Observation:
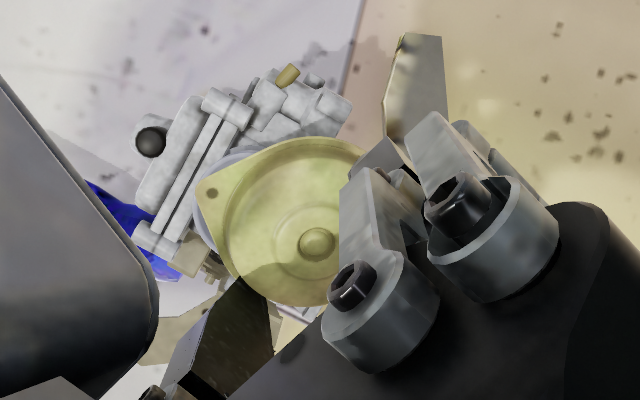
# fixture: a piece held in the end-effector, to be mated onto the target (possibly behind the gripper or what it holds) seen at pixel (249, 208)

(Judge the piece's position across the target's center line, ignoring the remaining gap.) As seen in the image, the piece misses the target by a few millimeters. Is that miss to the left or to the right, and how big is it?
To the right, 17.9 mm
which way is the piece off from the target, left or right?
right
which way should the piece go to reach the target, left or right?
left
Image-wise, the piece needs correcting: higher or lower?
Higher
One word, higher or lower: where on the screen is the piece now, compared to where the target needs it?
lower
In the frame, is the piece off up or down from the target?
down
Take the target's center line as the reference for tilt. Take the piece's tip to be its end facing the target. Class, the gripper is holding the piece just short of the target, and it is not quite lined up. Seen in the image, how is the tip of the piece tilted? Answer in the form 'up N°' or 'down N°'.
up 17°
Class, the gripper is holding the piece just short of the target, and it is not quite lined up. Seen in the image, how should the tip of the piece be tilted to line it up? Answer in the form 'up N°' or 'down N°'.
down 17°
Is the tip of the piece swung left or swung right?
It's swung left.
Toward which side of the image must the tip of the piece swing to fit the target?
Right
